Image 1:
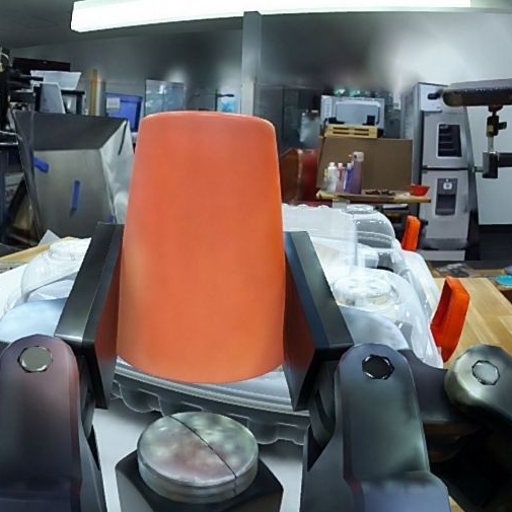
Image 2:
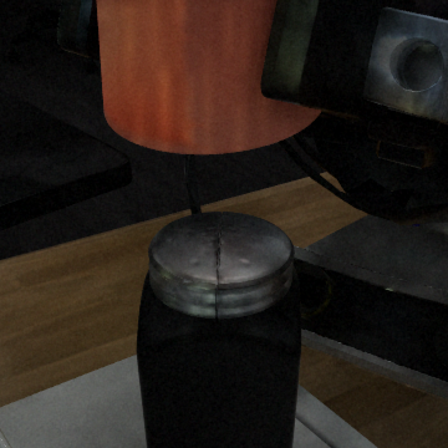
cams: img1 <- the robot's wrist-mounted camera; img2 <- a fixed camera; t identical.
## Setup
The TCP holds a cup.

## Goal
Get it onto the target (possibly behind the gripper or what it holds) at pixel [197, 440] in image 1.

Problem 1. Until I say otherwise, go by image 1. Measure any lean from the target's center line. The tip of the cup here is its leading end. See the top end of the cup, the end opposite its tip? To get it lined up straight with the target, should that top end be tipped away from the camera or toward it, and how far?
Toward the camera, 6 degrees.

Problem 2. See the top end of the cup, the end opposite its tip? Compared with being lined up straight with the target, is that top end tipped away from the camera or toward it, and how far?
Away from the camera, 6 degrees.

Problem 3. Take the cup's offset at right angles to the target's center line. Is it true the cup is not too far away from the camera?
No

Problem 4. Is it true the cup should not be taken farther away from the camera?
Yes
